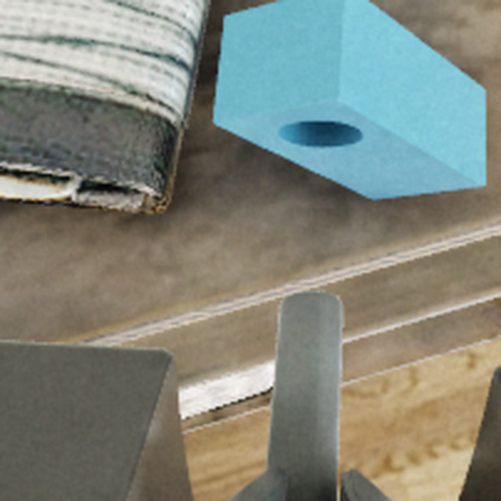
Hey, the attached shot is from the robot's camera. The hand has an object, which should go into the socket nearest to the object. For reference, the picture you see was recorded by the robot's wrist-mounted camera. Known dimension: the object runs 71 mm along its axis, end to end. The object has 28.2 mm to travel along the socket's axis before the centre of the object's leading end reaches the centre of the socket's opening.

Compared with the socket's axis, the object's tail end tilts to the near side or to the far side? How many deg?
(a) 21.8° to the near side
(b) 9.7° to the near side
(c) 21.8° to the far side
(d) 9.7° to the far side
b
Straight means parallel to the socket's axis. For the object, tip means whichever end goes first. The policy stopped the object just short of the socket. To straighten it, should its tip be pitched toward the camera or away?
Its tip should be pitched toward the camera.
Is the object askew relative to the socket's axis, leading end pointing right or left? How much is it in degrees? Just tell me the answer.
Left, 0.3°
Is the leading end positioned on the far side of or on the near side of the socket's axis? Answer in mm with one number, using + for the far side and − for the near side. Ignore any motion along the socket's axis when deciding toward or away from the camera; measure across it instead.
7
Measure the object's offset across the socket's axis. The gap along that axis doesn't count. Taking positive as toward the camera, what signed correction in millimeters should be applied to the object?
+7 mm
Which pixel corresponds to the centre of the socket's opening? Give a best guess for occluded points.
(320, 134)
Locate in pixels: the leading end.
(312, 296)
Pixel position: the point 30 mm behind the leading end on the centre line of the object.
(301, 477)
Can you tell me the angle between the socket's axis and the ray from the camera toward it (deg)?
70.9°
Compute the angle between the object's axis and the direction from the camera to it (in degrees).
70.7°
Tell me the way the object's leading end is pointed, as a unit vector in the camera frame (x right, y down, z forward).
[0.05, -0.83, 0.55]
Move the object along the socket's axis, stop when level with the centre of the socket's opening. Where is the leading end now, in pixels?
(321, 146)
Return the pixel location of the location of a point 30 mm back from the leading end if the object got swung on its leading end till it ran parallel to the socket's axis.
(300, 480)
